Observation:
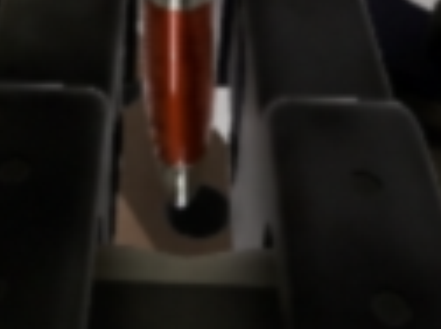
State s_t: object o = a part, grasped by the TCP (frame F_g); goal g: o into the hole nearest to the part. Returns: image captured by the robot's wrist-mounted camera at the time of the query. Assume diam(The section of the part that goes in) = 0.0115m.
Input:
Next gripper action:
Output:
Tilt the part's back end 5.9 degrees away from the camera, pivoting on its leading end. Move the part 3 mm right and 2 mm away from the camera. Then guide it straight in.
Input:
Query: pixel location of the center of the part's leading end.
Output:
(180, 199)
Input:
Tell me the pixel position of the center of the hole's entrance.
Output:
(197, 210)
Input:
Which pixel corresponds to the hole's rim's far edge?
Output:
(198, 184)
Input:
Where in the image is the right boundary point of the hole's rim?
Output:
(230, 211)
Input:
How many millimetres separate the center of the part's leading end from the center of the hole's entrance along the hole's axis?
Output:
5 mm
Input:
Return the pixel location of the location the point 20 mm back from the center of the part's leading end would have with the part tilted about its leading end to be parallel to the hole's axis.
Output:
(181, 118)
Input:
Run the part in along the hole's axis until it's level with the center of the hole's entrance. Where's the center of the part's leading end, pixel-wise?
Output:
(180, 218)
